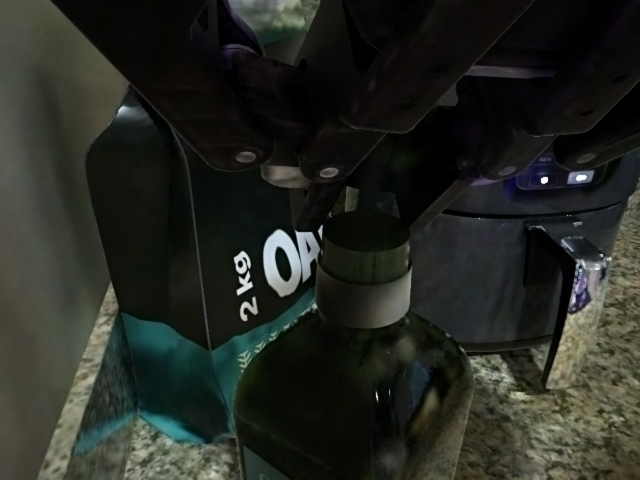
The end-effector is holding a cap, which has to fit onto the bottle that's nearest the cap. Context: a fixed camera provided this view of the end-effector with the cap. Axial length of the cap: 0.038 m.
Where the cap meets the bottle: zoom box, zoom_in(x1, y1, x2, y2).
zoom_in(300, 120, 450, 270)
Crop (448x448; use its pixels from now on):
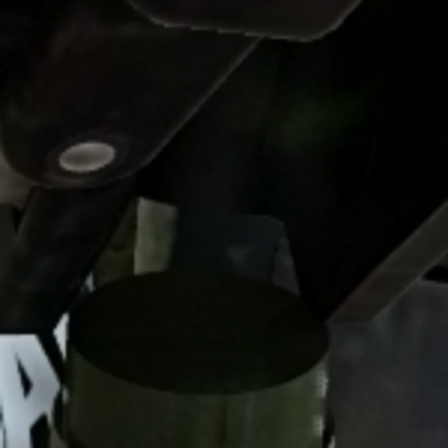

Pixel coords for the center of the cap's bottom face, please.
(210,150)

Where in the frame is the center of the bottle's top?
(197,327)

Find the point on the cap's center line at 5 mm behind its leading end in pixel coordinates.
(217,101)

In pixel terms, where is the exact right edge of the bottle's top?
(331,335)

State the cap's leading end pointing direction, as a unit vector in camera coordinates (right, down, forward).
[-0.09, 0.87, 0.49]

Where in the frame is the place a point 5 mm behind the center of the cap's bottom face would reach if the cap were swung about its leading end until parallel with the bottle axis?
(213,101)

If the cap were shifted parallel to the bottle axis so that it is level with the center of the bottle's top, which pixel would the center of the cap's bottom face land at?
(199,328)

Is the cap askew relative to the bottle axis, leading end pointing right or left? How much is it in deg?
5° left

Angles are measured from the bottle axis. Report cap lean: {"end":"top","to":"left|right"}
{"end":"top","to":"right"}
